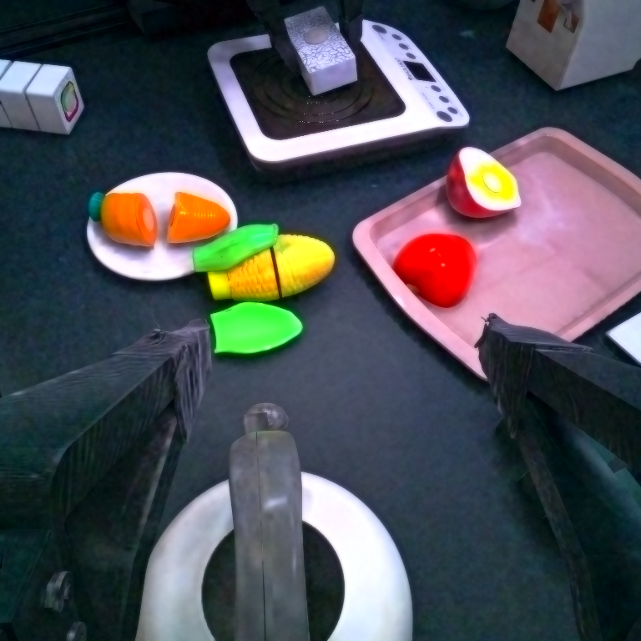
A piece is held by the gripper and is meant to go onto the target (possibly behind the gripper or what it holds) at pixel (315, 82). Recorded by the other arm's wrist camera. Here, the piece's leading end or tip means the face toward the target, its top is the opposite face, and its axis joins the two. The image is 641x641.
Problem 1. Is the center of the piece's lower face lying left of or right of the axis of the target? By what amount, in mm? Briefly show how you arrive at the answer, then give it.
Leading end at (320, 61), target at (315, 82)
Gap along the axis ≈ 5.9 mm
Pushed straight on, it lands at (319, 68)
Its miss has a component of 4.1 px right
Scale that way ≈ 1.27 px/mm
Offset = 4.1 / 1.27 = 3.2 mm
Answer: Right, 3.2 mm
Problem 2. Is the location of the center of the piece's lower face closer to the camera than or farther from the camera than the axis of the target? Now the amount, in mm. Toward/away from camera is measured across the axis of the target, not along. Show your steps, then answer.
Leading end at (320, 61), target at (315, 82)
Gap along the axis ≈ 5.9 mm
Pushed straight on, it lands at (319, 68)
Its miss has a component of 14.3 px farther from the camera
Scale that way ≈ 0.76 px/mm
Offset = 14.3 / 0.76 = 18.8 mm
Answer: Farther, 18.8 mm
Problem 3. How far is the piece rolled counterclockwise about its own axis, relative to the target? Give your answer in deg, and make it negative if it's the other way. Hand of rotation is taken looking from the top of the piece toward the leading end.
-1
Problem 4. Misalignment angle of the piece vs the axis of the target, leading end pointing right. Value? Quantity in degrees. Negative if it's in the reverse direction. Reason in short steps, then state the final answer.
Leading end at (320, 61)
20 mm back along its center line: (316, 38)
If it were straight, that would be at (321, 37)
The difference has a component of 4.6 px left
At about 1.32 px/mm, that's 4.6 / 1.32 = 3.5 mm
Its top leans asin(3.5 / 20) = 10° that way, so its leading end points right
Answer: 10
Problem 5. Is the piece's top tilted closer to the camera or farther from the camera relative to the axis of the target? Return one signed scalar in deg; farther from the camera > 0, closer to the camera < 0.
-5
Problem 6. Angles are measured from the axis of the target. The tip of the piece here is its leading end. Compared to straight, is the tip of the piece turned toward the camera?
No
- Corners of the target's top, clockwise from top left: (200, 43), (362, 17), (442, 125), (254, 165)
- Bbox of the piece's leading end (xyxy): [284, 29, 358, 96]
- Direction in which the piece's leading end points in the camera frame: [0.13, 0.49, 0.86]
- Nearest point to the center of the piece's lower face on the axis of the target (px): (315, 75)
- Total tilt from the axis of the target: 11°
